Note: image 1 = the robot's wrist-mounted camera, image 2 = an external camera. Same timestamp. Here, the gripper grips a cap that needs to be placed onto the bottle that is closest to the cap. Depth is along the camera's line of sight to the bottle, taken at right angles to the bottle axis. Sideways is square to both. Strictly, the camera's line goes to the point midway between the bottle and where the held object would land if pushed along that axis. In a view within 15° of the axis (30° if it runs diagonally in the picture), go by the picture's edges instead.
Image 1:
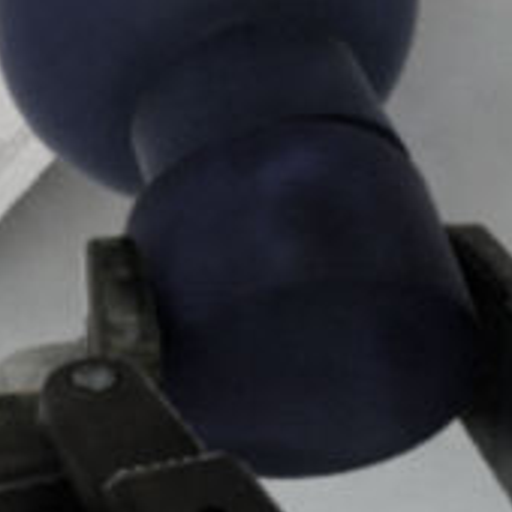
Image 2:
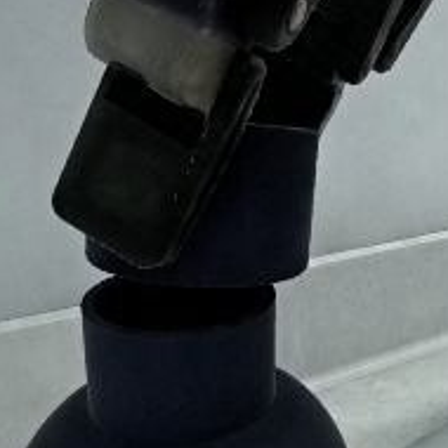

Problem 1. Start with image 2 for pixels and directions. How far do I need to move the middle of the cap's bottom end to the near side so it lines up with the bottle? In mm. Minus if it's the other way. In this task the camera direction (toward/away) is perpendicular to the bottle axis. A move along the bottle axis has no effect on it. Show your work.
Image 2: leading end at (200, 260), bottle at (181, 294)
Image 1: leading end at (273, 231), bottle at (288, 208)
Let g be the gap along the axis, d the offset away from image 2's camera, and s the offset to the right in image 2
s ≈ 3.9 mm
In image 2 it looks 6.3 mm out along the axis: 0.93 g + 0.38 d - 0.01 s = 6.3
In image 1 it looks -3.1 mm across the axis (right is positive): -0.99 d - 0.1 s = -3.1
Solving: g = 5.7 mm, d = 2.7 mm
Answer: 2.7
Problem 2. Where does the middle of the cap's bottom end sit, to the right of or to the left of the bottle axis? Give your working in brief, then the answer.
Leading end at (200, 260), bottle at (181, 294)
Gap along the axis ≈ 5.7 mm
Pushed straight on, it lands at (200, 287)
Its miss has a component of 20.1 px right
Scale that way ≈ 5.21 px/mm
Offset = 20.1 / 5.21 = 3.9 mm
Answer: right
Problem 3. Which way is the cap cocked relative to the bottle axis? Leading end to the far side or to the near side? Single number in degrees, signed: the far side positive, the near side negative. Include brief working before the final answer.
If it were straight, the cap would be seen about 71° from end-on
It's seen about 77° from end-on
Its back end leans 77 - 71 = 6° to the far side, so its leading end points to the near side
Answer: -6
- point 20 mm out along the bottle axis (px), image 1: (335, 314)
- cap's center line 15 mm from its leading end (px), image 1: (292, 313)
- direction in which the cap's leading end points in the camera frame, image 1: [0.02, -0.69, 0.72]
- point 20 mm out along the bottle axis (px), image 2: (177, 193)
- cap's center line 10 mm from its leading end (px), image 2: (203, 210)
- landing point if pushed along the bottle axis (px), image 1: (261, 202)
